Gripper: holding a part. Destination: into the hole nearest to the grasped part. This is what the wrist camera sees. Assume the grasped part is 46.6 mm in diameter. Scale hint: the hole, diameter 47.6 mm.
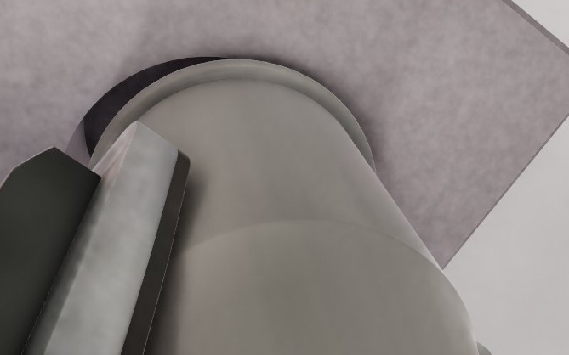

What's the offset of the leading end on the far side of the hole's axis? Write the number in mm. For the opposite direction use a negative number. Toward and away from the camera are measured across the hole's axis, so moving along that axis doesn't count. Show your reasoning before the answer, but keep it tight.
Leading end at x=233, y=198, hole at x=206, y=197
Gap along the axis ≈ 3.2 mm
Pushed straight in, it lands at x=231, y=190
Its miss has a component of 2.3 px towards the camera
Scale that way ≈ 5.47 px/mm
Offset = 2.3 / 5.47 = 0.4 mm
So: -0.4

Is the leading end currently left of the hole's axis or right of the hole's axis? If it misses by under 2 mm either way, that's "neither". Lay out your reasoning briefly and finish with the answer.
Leading end at x=233, y=198, hole at x=206, y=197
Gap along the axis ≈ 3.2 mm
Pushed straight in, it lands at x=231, y=190
Its miss has a component of 25.8 px right
Scale that way ≈ 6.02 px/mm
Offset = 25.8 / 6.02 = 4.3 mm
So: right
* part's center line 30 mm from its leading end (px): x=259, y=297
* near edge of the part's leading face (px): x=207, y=60
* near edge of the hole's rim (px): x=178, y=59
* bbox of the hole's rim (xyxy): [58, 56, 344, 319]
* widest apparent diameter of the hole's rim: 288 px
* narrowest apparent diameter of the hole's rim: 260 px
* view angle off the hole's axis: 24 degrees
